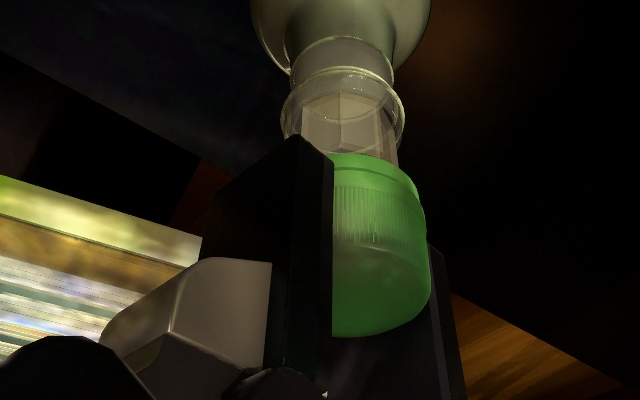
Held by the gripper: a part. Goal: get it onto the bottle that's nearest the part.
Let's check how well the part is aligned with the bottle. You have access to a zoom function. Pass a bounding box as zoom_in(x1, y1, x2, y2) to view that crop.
zoom_in(190, 60, 490, 360)
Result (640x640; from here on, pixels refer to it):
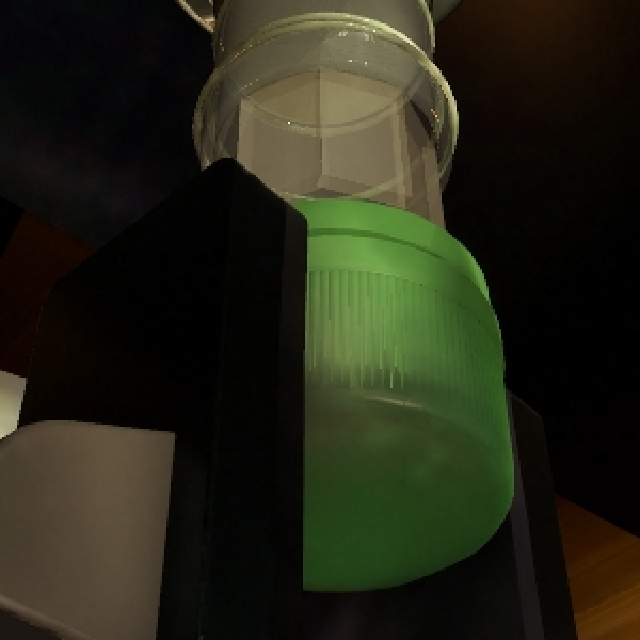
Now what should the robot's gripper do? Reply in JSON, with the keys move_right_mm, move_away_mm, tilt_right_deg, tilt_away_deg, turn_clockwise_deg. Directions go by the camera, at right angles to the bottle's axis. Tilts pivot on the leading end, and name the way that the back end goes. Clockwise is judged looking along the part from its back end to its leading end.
{"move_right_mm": -0.3, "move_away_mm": 3.1, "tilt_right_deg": 0, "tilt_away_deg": -1, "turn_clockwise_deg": 0}
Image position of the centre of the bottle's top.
(328, 265)
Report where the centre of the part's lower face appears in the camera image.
(332, 312)
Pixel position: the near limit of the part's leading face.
(329, 197)
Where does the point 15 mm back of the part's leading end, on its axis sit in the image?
(334, 466)
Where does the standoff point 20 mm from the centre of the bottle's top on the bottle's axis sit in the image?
(332, 451)
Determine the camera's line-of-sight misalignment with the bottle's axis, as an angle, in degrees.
44.6 degrees
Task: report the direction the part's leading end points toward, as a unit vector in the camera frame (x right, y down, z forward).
[0.02, -0.74, 0.68]
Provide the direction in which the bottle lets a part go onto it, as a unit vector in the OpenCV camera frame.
[0.01, -0.72, 0.69]
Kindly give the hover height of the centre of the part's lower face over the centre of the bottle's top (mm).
8.5 mm
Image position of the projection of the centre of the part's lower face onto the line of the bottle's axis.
(329, 337)
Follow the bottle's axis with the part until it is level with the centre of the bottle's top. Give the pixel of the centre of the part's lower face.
(330, 239)
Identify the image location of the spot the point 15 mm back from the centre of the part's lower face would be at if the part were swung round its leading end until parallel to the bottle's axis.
(336, 464)
